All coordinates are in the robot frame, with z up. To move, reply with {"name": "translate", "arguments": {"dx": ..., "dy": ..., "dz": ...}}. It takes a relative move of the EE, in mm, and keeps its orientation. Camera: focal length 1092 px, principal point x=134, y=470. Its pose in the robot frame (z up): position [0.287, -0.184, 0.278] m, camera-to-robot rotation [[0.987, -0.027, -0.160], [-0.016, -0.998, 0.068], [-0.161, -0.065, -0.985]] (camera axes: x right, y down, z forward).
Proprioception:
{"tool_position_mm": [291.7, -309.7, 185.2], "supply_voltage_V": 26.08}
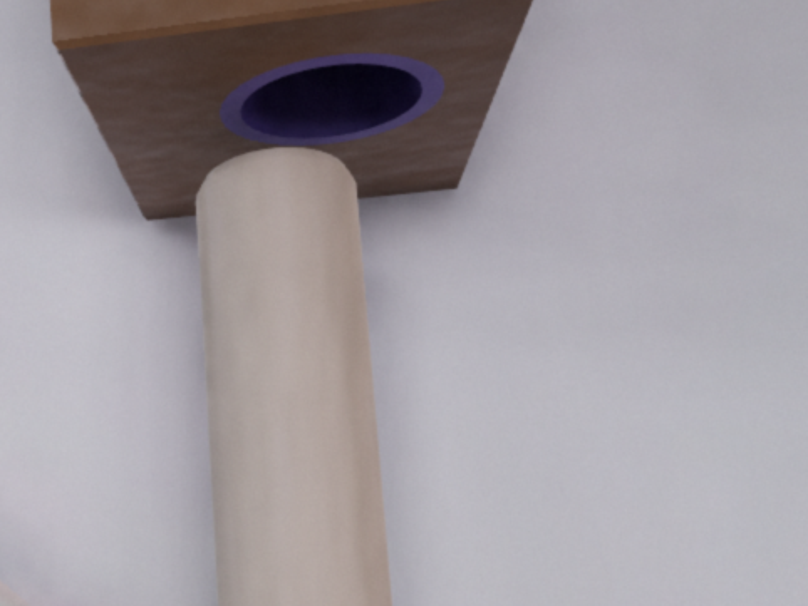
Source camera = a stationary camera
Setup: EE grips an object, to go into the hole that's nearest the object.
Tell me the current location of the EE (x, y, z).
[291.7, -309.7, 185.2]

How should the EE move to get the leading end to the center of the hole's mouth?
{"name": "translate", "arguments": {"dx": 5.6, "dy": 5.3, "dz": 4.4}}
